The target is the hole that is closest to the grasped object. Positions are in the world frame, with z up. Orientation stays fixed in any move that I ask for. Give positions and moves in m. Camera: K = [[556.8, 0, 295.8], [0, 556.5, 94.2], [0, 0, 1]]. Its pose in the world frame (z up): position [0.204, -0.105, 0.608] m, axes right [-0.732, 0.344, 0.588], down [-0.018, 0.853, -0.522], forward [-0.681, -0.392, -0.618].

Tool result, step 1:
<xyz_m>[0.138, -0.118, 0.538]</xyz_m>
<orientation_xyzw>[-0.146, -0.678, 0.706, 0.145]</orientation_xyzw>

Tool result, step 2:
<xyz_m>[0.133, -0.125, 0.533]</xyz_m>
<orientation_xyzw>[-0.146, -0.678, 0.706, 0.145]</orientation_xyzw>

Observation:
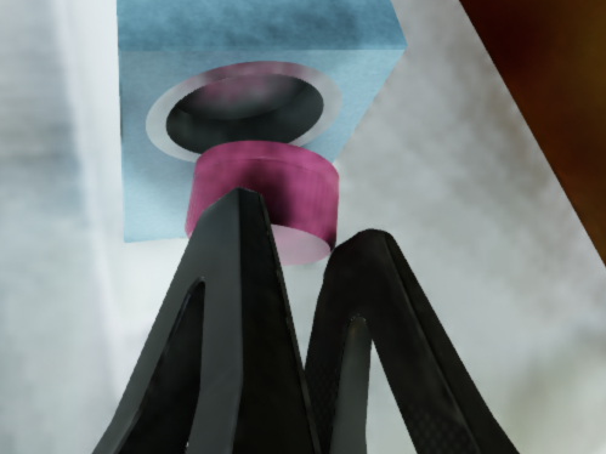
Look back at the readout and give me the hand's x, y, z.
[0.133, -0.125, 0.533]
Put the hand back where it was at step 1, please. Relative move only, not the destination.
[0.005, 0.007, 0.005]
